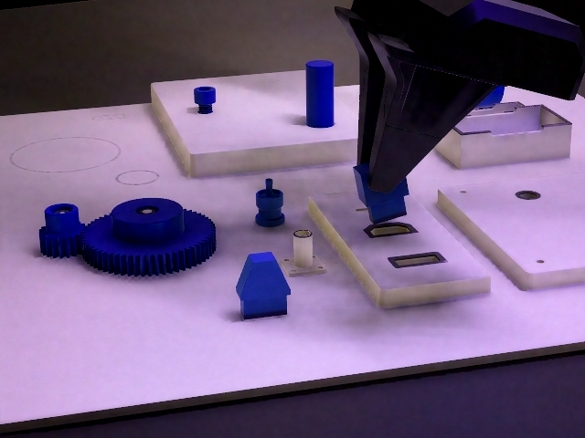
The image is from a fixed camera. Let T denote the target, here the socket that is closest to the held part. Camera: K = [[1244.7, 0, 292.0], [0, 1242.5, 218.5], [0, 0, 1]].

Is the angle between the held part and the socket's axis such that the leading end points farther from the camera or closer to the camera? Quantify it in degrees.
farther, 3.4°
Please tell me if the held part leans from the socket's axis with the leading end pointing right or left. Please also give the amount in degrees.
right, 10.3°
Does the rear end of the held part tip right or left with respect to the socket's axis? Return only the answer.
left
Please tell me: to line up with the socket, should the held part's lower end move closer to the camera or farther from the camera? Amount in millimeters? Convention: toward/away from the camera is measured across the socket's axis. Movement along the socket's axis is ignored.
farther, 0.5 mm
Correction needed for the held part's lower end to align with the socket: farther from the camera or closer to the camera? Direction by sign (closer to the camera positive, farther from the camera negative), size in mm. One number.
-0.5
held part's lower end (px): (387, 216)
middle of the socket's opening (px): (389, 229)
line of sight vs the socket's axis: 67.7°
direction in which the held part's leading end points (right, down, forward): [0.20, 0.89, 0.41]
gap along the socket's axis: 6.5 mm
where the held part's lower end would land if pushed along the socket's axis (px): (387, 229)
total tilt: 10.8°
